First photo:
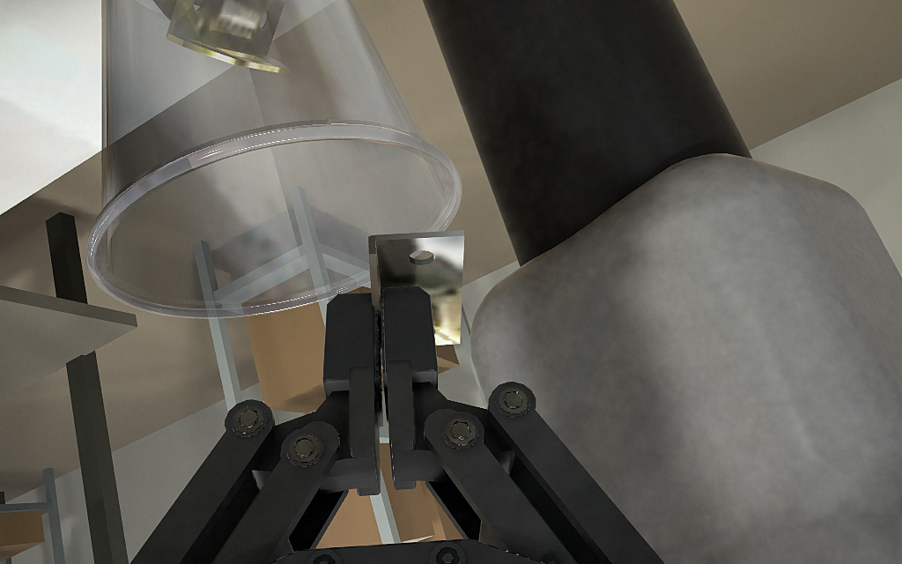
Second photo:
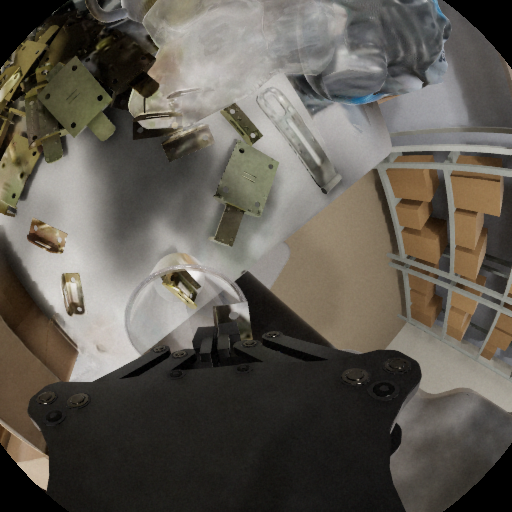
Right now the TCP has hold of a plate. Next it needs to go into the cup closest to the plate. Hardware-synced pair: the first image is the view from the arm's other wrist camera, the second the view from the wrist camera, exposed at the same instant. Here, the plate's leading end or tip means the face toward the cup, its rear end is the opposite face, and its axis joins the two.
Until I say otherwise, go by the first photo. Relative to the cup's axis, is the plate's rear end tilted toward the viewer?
yes
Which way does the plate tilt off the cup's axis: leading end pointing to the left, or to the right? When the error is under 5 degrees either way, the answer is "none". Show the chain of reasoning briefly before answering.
Leading end at (418, 292)
10 mm back along its center line: (421, 338)
If it were straight, that would be at (433, 340)
The difference has a component of 11.6 px to the left
At about 5.32 px/mm, that's 11.6 / 5.32 = 2.2 mm
Its rear end leans asin(2.2 / 10) = 13° that way, so its leading end points to the right
So: right
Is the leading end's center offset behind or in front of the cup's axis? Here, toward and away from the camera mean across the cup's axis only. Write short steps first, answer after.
The first photo: leading end at (418, 292), cup at (287, 241)
The second photo: leading end at (236, 339), cup at (188, 327)
Let g be the gap along the axis, d the offset away from the first photo's camera, and s the offset to the right in the first photo
s ≈ 21.5 mm
In the first photo it looks 15.5 mm out along the axis: 0.9 g + 0.44 d - 0.03 s = 15.5
In the second photo it looks 11.5 mm out along the axis: 0.55 g + 0.83 d - 0.06 s = 11.5
Solving: g = 15.4 mm, d = 5.2 mm
So: behind
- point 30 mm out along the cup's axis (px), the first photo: (324, 388)
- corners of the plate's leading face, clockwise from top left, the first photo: (368, 234), (463, 229), (459, 339), (382, 343)
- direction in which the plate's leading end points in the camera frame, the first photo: [-0.07, -0.84, 0.53]
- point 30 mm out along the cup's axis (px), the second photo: (197, 364)
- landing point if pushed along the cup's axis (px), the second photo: (227, 323)
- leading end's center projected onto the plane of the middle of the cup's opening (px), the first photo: (396, 222)
